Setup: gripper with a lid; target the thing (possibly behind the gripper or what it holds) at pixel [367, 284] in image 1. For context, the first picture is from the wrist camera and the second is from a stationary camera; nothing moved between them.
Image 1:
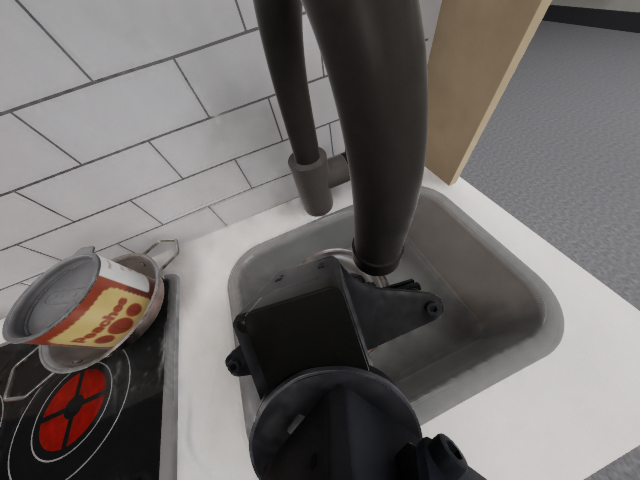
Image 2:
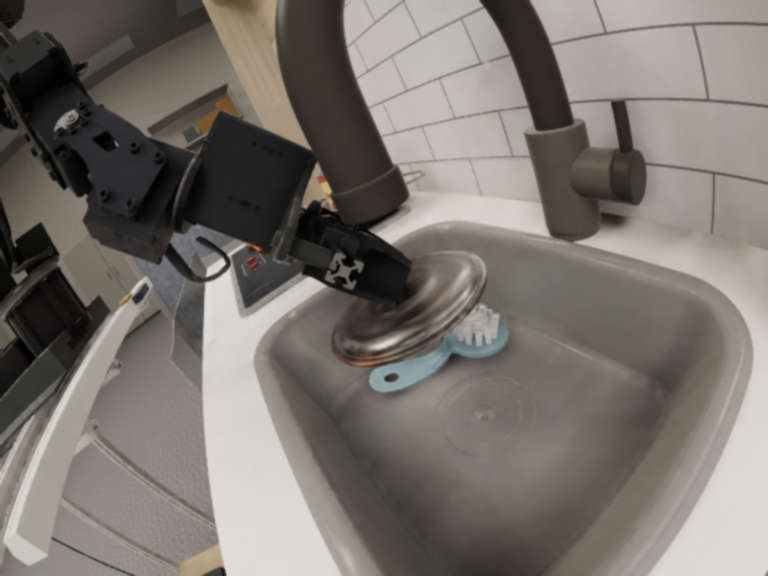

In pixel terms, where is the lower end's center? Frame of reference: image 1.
x=334, y=299

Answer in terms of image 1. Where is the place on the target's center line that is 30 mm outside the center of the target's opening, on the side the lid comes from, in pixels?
x=368, y=269

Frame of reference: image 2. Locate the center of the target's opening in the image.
x=448, y=331

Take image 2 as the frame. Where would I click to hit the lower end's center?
x=405, y=302

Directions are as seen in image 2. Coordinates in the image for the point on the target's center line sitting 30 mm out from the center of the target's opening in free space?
x=427, y=279

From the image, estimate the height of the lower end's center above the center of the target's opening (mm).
6.2 mm

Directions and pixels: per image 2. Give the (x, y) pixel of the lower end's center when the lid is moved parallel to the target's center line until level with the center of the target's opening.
x=409, y=311

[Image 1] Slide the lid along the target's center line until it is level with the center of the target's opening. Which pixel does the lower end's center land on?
x=335, y=301

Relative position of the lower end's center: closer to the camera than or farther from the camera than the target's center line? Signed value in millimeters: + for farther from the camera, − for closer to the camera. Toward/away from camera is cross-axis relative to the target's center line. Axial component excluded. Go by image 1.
-13.4

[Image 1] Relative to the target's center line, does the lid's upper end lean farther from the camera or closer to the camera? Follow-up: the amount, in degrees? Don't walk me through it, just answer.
closer, 6.0°

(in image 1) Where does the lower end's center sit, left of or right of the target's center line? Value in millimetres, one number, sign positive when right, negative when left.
-28.5

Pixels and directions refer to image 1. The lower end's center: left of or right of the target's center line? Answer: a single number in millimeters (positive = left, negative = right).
28.5

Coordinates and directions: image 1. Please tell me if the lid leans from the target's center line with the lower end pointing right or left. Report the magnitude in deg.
right, 5.1°
